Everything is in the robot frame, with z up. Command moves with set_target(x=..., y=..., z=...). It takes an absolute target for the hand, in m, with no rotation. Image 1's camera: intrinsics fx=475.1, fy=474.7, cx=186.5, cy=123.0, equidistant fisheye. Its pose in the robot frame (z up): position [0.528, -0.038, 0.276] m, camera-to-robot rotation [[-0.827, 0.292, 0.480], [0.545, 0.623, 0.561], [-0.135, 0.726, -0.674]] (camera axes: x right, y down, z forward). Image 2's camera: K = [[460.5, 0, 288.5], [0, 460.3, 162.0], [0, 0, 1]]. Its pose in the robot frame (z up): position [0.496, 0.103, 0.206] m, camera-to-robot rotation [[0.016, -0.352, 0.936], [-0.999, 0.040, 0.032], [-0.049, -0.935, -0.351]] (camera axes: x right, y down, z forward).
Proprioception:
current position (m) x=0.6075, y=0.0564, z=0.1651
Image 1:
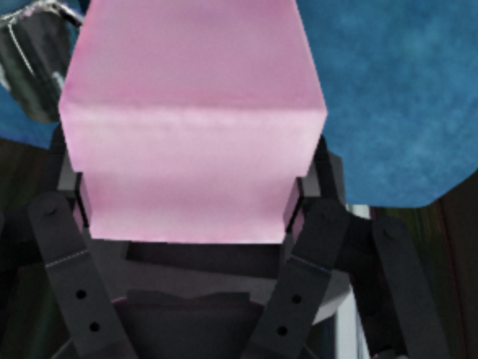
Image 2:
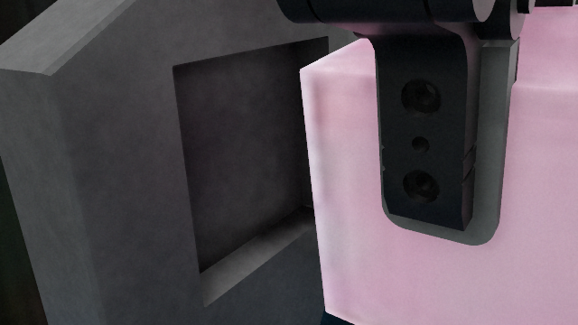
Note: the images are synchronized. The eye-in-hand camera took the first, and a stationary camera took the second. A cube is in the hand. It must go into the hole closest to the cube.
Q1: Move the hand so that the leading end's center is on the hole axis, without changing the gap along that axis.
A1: set_target(x=0.5987, y=0.0626, z=0.1603)
